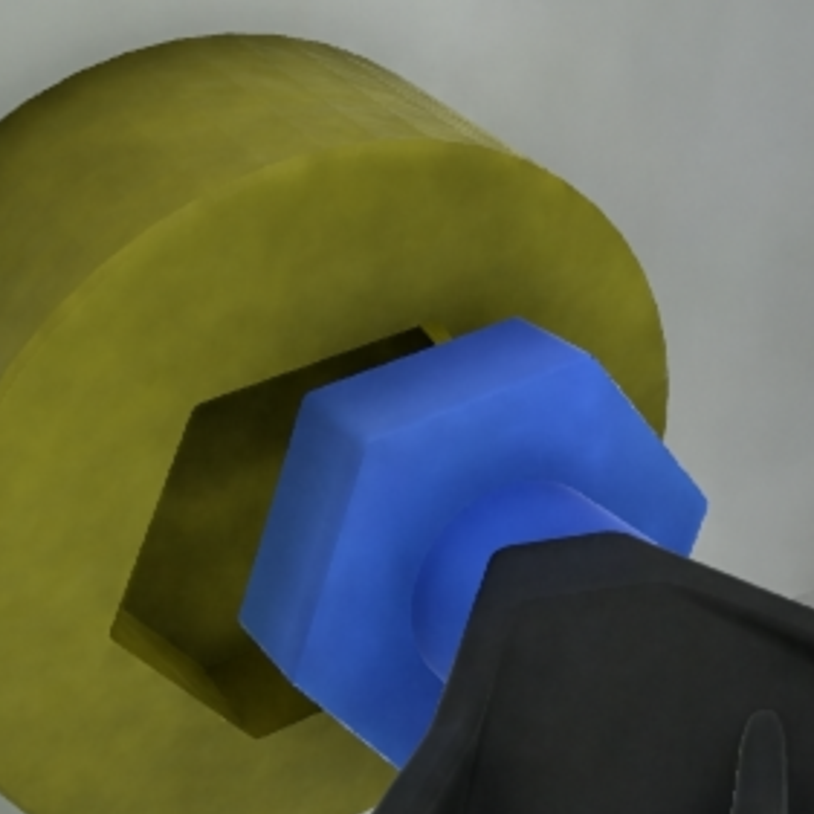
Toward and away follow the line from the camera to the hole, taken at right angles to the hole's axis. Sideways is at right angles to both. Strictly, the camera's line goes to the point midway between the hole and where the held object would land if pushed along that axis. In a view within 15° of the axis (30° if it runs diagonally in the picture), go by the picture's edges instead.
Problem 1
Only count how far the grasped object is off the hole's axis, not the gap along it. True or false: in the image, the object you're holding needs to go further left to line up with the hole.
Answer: True

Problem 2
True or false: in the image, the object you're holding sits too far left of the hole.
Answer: False

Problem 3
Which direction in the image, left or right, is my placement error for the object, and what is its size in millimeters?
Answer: Right, 8.8 mm

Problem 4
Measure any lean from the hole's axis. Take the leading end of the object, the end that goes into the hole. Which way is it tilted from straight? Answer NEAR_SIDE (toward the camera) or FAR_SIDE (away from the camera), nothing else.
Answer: FAR_SIDE

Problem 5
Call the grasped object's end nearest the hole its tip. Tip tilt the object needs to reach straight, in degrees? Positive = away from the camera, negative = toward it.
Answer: -10°
